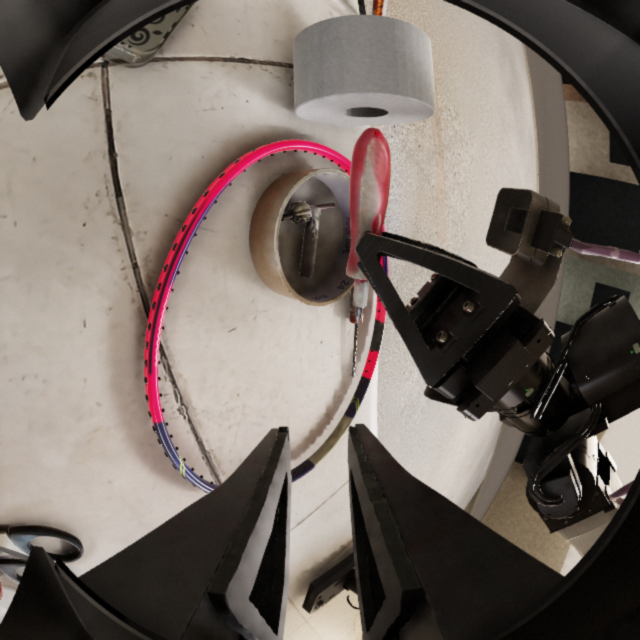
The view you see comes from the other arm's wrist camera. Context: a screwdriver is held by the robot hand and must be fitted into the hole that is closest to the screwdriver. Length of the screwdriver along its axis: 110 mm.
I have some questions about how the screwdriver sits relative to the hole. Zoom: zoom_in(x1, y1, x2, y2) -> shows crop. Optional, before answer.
zoom_in(280, 60, 480, 260)
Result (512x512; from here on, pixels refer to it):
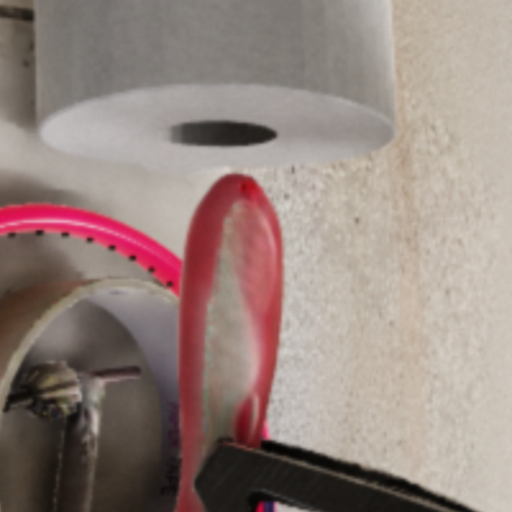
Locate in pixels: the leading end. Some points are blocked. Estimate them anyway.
(238,175)
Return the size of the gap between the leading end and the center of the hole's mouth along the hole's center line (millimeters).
12 mm
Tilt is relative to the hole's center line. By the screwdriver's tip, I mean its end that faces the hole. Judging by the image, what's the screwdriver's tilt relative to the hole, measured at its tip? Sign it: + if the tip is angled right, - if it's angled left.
4°
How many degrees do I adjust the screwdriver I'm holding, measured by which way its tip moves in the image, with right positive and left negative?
-4°
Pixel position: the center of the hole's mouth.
(217,134)
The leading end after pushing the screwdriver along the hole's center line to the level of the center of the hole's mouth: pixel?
(236,117)
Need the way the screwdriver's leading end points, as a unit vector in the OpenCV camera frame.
[0.05, -0.92, -0.39]
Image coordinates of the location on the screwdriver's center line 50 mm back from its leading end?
(222,416)
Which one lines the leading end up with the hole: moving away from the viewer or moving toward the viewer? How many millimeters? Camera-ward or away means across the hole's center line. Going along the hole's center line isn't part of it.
Can't tell exactly from this view: somewhere between 10 mm away and 21 mm away. A closer look or another angle would help.
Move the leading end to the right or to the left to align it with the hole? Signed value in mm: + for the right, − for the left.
-4
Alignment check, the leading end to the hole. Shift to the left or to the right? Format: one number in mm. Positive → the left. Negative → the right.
4
